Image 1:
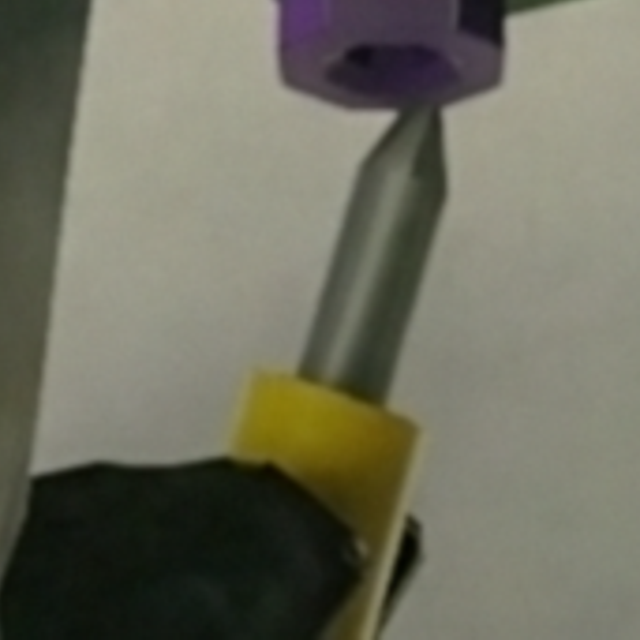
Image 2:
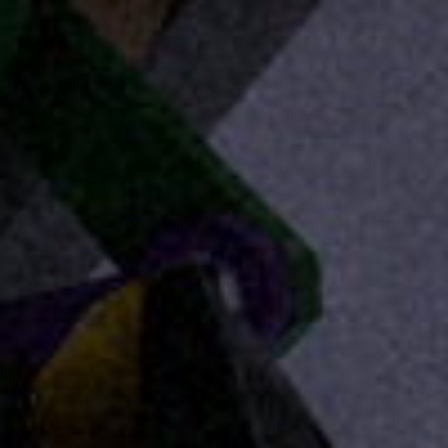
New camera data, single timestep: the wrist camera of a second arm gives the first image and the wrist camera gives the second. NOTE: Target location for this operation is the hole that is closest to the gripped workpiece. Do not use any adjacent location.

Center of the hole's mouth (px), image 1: (391, 69)
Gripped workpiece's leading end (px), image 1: (426, 103)
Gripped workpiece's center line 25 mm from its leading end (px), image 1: (327, 439)
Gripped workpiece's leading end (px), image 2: (194, 273)
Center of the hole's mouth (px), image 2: (200, 297)
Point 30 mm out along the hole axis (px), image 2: (58, 324)
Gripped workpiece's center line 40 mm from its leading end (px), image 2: (106, 411)
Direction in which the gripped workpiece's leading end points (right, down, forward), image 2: [0.20, -0.23, 0.95]
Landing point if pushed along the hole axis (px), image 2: (203, 271)
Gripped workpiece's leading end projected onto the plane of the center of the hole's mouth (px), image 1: (426, 74)
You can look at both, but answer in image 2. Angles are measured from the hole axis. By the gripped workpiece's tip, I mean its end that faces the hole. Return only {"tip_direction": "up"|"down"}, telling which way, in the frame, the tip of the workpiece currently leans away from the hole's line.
{"tip_direction": "up"}
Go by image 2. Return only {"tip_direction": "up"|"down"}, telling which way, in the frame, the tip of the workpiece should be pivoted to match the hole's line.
{"tip_direction": "down"}
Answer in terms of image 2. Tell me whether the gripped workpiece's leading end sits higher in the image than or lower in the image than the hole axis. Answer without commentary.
Higher
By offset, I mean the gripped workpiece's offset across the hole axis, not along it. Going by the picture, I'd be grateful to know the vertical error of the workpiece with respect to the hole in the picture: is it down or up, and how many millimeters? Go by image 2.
Up, 3 mm
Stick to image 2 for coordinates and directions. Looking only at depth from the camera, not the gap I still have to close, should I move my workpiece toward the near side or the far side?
Toward the far side.
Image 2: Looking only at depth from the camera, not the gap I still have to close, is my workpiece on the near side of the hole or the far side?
It's on the near side.
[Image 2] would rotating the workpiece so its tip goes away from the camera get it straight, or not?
no
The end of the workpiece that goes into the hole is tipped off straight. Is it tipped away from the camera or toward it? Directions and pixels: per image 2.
away
